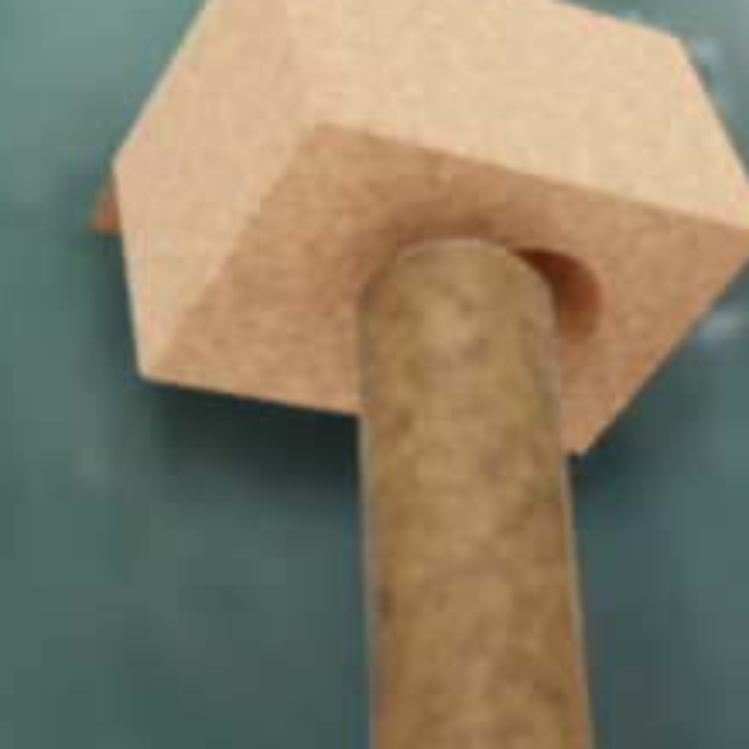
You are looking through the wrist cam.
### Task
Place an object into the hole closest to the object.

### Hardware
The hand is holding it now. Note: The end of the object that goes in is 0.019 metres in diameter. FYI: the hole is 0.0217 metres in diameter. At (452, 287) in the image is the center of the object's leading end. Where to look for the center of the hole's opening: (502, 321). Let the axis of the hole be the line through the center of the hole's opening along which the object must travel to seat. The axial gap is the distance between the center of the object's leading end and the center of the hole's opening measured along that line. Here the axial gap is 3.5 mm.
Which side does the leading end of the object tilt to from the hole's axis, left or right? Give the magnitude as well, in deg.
right, 10 deg
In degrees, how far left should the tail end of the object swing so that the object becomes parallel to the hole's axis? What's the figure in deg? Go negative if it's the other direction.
-10
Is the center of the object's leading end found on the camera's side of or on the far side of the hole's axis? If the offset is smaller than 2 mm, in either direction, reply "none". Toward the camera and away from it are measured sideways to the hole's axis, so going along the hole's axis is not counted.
camera's side
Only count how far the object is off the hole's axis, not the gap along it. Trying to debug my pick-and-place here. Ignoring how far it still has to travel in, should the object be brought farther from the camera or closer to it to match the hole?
Farther
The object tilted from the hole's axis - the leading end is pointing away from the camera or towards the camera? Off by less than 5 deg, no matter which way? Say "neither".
neither
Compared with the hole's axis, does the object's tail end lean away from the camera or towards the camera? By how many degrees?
towards, 3 deg
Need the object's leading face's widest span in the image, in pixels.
168 px
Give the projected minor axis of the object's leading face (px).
112 px
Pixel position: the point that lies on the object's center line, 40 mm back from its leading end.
(478, 670)
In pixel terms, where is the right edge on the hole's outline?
(602, 289)
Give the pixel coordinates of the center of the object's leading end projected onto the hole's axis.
(511, 348)
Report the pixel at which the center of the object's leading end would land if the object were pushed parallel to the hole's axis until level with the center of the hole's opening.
(444, 261)
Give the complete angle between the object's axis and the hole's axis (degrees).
10 deg
